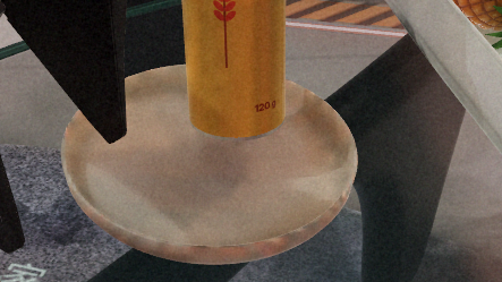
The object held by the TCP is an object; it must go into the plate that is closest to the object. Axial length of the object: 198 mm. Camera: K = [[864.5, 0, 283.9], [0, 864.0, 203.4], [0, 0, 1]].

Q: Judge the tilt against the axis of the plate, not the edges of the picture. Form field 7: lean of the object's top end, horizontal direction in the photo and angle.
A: Left, 2°
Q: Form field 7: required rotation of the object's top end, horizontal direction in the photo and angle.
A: Right, 2°
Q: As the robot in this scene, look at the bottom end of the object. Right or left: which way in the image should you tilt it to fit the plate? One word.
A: left
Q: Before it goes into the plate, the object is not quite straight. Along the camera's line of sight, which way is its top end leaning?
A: Away from the camera
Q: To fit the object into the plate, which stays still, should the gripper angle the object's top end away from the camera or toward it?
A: Angle the top end 10 degrees toward the camera.
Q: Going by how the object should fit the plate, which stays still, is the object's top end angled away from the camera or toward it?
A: The top end is angled 10 degrees away from the camera.
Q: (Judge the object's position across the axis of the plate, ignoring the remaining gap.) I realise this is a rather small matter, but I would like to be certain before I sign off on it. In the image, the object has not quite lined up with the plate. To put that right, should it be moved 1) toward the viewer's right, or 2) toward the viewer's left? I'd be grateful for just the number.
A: 2
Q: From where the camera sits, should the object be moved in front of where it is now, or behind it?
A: in front
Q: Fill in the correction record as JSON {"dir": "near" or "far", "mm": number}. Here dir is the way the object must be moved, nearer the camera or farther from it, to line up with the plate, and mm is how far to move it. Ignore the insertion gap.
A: {"dir": "near", "mm": 12}
